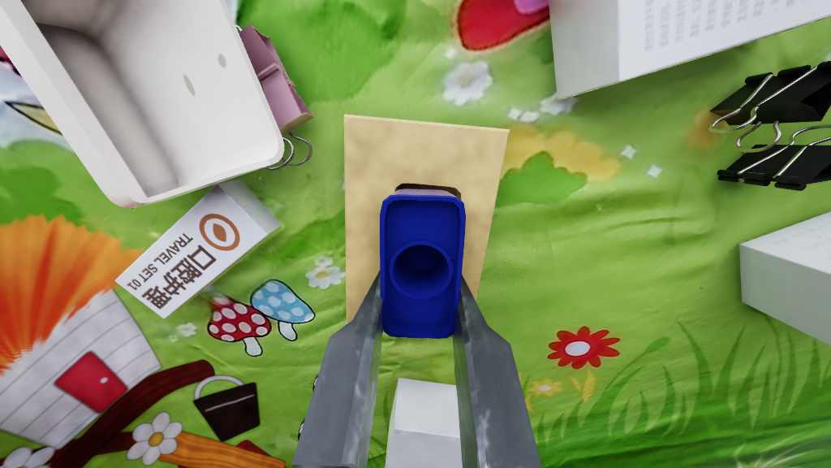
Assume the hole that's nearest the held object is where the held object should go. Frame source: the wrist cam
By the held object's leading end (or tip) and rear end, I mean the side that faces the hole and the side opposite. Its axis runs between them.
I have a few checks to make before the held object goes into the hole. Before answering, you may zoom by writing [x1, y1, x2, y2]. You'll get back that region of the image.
[300, 130, 530, 360]
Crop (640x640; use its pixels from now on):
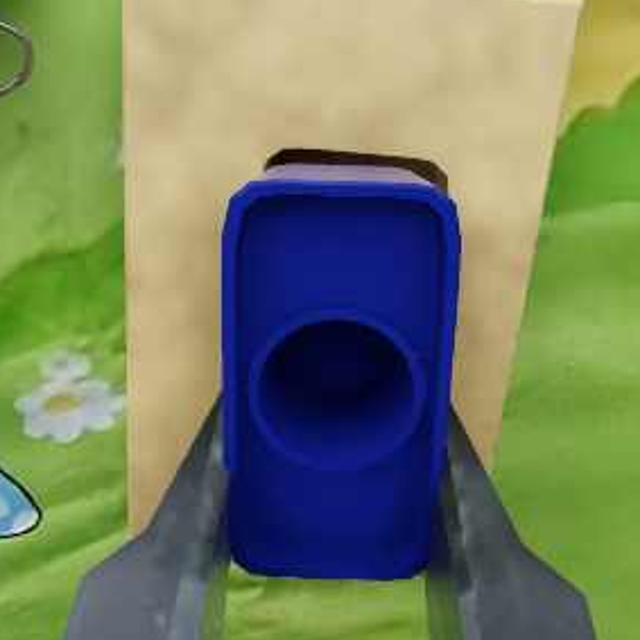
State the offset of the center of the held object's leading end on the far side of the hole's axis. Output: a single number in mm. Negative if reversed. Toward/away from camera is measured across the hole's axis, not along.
-0.3
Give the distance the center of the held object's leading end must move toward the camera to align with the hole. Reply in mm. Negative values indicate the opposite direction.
-0.3
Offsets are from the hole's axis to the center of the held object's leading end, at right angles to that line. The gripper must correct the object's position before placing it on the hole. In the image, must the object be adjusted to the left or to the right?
To the right
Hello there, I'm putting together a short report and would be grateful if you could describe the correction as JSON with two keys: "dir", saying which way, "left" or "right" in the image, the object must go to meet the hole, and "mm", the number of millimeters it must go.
{"dir": "right", "mm": 0.9}
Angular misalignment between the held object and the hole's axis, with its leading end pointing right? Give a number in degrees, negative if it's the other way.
0.0
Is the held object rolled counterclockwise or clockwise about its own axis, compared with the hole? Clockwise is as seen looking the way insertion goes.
counterclockwise
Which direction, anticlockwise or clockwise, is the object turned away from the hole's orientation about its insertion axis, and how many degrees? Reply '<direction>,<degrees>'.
anticlockwise,3.4
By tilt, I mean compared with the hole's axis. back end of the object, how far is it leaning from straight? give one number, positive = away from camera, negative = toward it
-3.9°
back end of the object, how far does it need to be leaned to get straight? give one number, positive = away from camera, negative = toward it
+3.9°
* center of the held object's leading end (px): [334, 325]
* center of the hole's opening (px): [341, 322]
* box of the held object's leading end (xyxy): [254, 161, 426, 468]
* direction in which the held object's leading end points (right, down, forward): [0.01, -0.28, 0.96]
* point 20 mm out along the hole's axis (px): [343, 386]
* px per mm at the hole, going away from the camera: 6.3
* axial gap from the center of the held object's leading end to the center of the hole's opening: 1.8 mm
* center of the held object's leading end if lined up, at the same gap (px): [341, 326]
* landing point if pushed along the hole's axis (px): [334, 320]
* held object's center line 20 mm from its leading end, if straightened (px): [335, 391]
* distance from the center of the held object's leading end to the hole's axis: 1.0 mm
